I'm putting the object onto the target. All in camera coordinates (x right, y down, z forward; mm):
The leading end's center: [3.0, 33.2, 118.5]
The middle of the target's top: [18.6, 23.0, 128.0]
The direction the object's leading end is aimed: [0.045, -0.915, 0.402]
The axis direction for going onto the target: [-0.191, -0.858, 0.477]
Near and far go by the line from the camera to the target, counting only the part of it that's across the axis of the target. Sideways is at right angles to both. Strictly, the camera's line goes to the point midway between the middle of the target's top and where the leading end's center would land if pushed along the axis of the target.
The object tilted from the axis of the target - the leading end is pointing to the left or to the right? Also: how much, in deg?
Right, 14 degrees

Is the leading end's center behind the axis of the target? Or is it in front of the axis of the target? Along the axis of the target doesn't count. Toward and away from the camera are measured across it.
In front

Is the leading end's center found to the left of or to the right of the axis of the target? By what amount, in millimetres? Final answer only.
Left, 17 mm

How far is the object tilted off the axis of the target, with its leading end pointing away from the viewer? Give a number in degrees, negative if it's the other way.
-4
